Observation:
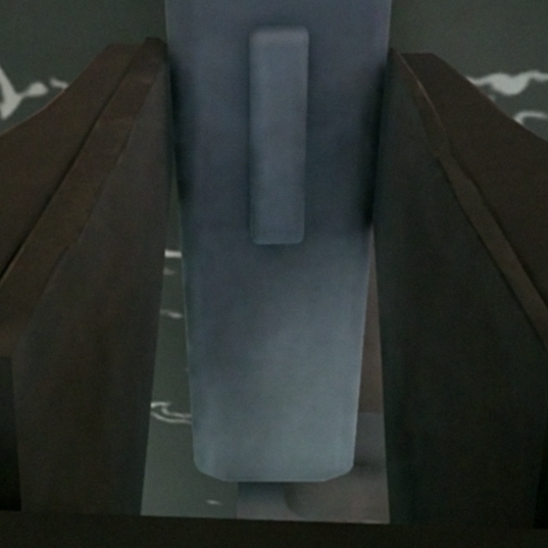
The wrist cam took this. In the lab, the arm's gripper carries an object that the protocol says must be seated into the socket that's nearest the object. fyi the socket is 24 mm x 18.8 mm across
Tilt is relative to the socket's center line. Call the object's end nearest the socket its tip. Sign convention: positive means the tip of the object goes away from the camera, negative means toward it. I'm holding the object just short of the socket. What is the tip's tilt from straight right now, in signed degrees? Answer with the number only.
-10
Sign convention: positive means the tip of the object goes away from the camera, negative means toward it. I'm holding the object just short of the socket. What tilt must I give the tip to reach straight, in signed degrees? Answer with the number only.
10
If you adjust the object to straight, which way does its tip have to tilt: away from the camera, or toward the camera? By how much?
Away from the camera, 10 degrees
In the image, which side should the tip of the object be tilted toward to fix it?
Left
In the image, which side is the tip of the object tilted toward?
Right
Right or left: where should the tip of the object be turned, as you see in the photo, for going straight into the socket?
left
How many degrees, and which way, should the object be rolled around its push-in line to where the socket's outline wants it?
3° clockwise.
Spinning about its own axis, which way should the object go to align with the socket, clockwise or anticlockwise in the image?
It should go clockwise.
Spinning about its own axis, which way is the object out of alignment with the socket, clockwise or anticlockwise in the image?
It's out anticlockwise.
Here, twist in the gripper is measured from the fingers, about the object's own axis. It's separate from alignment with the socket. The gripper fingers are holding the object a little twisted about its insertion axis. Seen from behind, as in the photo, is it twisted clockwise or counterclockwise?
Counterclockwise
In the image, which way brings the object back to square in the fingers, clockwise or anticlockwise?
clockwise
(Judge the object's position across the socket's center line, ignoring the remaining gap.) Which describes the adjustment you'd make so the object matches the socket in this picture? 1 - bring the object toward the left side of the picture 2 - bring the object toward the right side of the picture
2
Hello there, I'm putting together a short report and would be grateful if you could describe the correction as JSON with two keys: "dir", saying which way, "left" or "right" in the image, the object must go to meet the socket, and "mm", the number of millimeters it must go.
{"dir": "right", "mm": 13.7}
